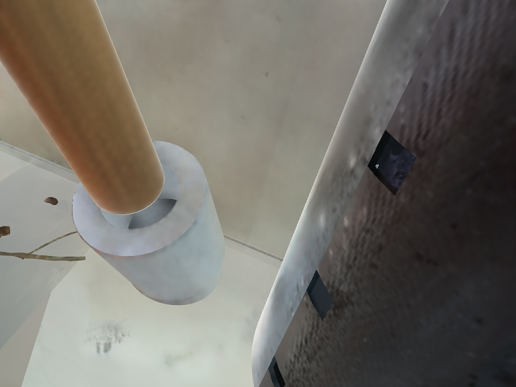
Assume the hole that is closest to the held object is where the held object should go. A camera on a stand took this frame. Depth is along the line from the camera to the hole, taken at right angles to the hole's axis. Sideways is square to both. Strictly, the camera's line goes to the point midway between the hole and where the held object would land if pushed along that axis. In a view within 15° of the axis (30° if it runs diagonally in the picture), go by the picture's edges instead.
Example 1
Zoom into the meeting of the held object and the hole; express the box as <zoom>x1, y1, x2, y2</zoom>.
<zoom>0, 0, 280, 280</zoom>
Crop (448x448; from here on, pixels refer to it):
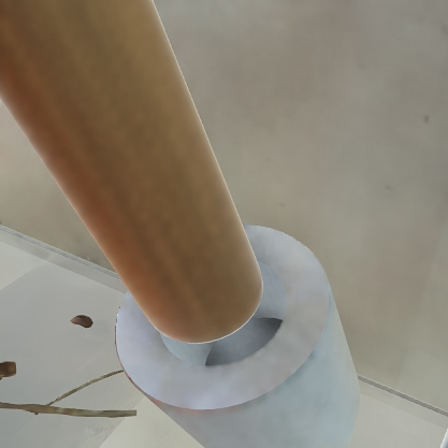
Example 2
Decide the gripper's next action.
Swing the held object's back end 5.4° left and 4.1° towards the camera, pivoting on its leading end. Shift the held object 2 mm right. Then push it straight in.
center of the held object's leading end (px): [209, 303]
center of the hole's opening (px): [223, 308]
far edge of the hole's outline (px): [195, 266]
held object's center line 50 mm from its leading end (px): [99, 67]
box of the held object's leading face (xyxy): [154, 263, 262, 347]
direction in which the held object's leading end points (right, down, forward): [0.01, 0.60, 0.80]
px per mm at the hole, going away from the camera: 4.0
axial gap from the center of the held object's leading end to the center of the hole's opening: 5 mm
